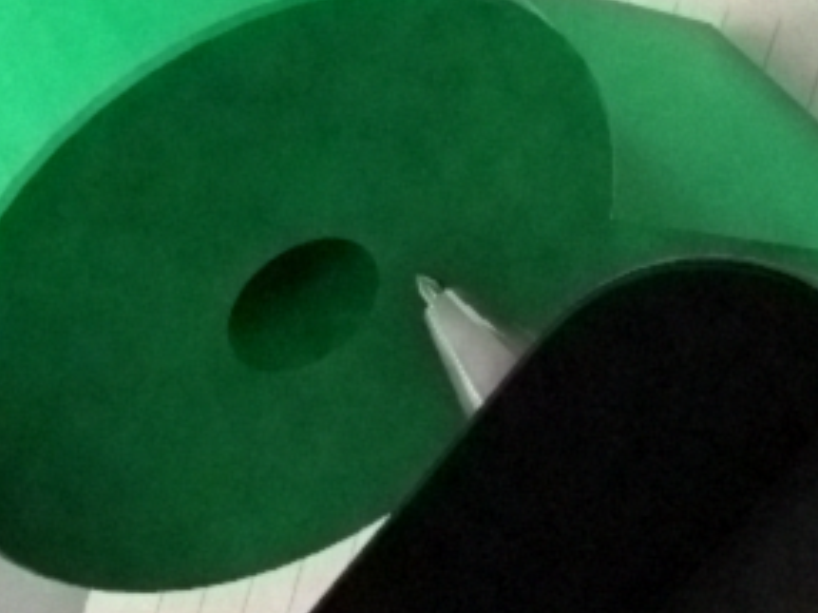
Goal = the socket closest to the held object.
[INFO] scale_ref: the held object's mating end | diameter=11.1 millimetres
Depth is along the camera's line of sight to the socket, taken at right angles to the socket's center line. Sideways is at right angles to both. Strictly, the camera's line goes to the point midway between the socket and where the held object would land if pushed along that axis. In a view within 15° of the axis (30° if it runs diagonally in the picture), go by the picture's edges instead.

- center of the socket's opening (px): (304, 305)
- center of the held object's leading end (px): (418, 275)
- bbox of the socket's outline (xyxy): [227, 238, 378, 372]
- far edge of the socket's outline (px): (338, 347)
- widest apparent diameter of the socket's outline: 169 px
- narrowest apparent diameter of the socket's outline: 110 px
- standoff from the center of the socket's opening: 5 mm
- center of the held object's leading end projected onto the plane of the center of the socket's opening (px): (390, 238)
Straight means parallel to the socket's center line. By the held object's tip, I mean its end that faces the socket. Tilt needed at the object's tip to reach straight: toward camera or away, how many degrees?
Away, 16°
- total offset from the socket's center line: 8 mm
